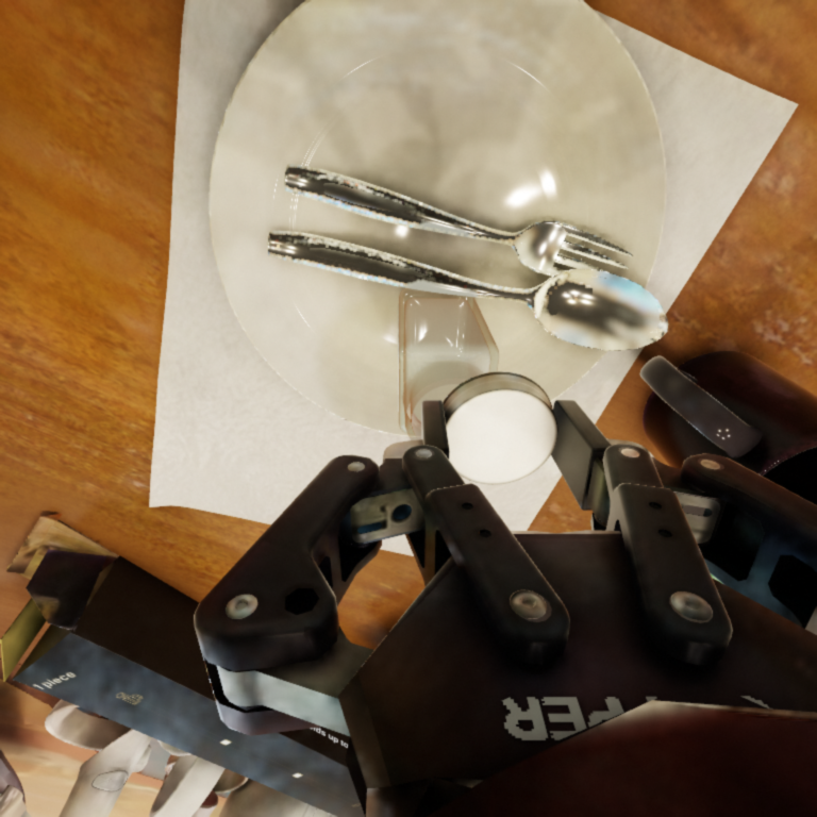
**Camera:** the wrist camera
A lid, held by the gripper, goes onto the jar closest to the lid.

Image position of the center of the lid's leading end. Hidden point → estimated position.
(493, 423)
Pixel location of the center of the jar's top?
(452, 420)
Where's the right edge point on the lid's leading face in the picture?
(552, 409)
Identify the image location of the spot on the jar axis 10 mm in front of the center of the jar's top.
(455, 435)
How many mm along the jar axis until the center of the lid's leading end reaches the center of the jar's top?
6.3 mm
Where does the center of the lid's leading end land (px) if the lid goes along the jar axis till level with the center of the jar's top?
(490, 414)
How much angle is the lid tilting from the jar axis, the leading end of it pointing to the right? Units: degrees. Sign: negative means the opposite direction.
0
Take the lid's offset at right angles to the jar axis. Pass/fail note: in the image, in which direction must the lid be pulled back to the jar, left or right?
Left
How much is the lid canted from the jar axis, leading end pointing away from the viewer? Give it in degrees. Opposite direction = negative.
0
